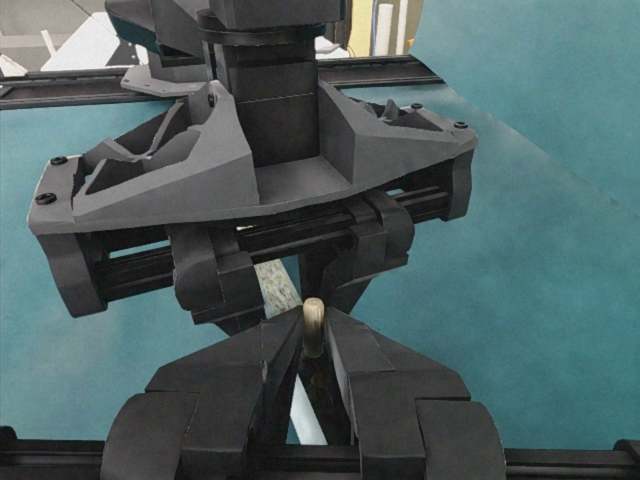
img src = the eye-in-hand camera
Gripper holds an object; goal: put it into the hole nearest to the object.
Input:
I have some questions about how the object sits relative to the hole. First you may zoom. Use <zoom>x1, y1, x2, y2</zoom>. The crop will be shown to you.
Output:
<zoom>250, 280, 370, 400</zoom>
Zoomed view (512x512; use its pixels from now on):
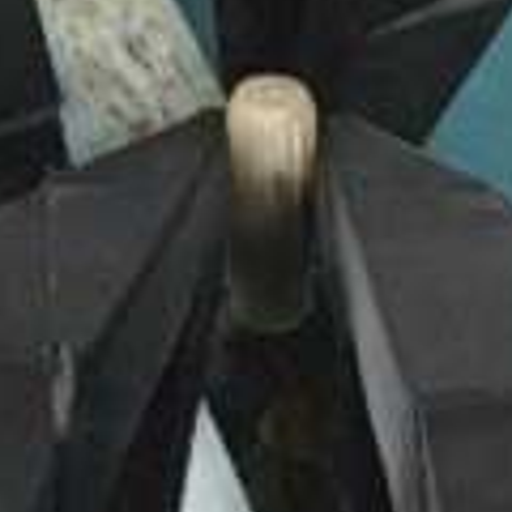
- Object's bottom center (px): [270, 314]
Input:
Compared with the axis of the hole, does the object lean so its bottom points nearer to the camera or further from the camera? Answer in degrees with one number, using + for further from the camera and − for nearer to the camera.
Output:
-13.4
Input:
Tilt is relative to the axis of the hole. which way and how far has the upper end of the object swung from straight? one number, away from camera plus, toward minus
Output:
+13.4°
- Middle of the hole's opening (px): [304, 422]
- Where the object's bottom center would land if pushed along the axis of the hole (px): [271, 335]
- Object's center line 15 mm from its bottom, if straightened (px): [269, 207]
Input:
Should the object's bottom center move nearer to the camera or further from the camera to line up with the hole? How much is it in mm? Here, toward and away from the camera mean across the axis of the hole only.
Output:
9.7 mm nearer
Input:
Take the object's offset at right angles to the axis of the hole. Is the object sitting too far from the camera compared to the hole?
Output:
Yes
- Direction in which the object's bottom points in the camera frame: [-0.01, 0.92, 0.39]
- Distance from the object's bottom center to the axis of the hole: 10.2 mm
